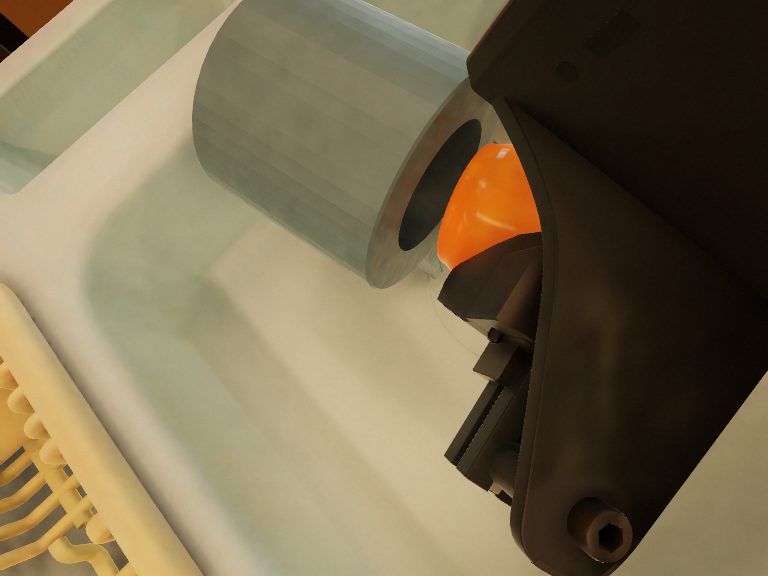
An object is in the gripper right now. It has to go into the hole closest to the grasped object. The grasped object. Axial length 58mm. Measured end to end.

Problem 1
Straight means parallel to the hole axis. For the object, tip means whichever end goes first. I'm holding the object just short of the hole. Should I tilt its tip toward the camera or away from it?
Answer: Toward the camera.

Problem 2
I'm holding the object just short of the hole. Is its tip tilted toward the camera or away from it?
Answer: Away from the camera.

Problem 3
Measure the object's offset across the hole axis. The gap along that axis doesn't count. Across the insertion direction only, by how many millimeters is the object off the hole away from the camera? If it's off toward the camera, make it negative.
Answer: +1.9 mm

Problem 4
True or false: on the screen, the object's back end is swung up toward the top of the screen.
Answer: True
